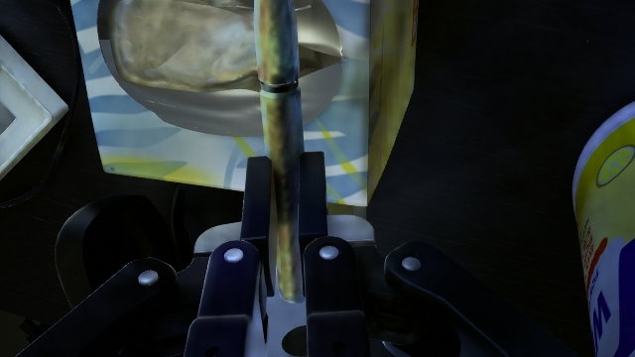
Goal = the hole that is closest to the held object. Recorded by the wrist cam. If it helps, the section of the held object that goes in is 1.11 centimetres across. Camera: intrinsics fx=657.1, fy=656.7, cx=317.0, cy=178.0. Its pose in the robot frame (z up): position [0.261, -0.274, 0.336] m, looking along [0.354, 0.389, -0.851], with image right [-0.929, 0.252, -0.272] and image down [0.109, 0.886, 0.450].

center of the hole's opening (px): x=305, y=340
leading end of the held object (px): x=296, y=294
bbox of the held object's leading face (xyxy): [279, 282, 313, 305]
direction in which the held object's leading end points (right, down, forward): [0.04, 0.86, 0.52]
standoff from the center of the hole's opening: 16.9 mm
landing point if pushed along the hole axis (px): x=305, y=334

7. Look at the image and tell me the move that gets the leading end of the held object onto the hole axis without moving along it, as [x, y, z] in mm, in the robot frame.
[-0.7, 0.1, 2.7]

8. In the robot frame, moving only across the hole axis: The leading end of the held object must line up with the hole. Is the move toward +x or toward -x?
-x

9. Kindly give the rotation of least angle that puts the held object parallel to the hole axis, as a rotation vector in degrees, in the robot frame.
[4, 0, 9]

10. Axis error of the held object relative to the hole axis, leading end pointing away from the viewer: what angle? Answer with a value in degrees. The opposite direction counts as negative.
7

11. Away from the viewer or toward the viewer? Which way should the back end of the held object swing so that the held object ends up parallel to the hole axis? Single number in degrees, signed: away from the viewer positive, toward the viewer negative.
7

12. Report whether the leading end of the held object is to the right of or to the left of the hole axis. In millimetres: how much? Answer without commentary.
0.5 mm right

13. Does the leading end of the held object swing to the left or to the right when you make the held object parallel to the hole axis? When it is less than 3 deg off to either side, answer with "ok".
right

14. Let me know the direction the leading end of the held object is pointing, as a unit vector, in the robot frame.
[0.24, 0.97, -0.07]

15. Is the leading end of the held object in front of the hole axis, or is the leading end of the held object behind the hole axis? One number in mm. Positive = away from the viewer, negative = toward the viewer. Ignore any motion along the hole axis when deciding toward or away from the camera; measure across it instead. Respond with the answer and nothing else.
2.7
